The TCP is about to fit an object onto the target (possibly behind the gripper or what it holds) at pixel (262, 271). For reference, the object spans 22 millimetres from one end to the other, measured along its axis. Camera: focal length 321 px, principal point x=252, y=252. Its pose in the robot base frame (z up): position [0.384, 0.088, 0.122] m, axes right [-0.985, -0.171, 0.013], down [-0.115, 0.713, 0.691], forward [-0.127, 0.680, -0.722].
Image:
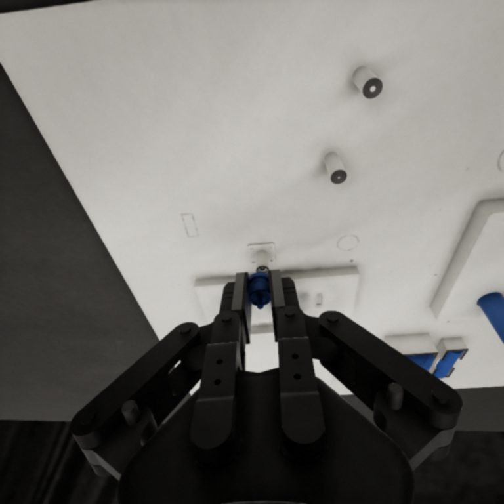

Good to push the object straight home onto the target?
Not yet. Swing the object's back end 9 deg away from the camera, pivoting on its leading end. Shift the object 2.2 mm right and 3.0 mm away from the camera. Then push it straight on.
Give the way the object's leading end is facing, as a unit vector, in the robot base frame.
[-0.03, 0.15, -0.99]
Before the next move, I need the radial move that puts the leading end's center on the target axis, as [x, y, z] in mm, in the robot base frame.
[-2.8, 2.4, 0.0]
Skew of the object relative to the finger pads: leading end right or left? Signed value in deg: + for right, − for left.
0
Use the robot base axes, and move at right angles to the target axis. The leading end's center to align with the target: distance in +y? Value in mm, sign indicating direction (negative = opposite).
+2.4
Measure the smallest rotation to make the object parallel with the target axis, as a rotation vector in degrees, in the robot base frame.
[-9, -2, 0]
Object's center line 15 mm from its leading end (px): x=260, y=298
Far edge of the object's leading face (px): x=259, y=289
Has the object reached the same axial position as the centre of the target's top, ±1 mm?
No
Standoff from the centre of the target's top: 10.8 mm
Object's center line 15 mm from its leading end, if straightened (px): x=260, y=300
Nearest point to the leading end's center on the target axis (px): x=263, y=284
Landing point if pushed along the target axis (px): x=259, y=268
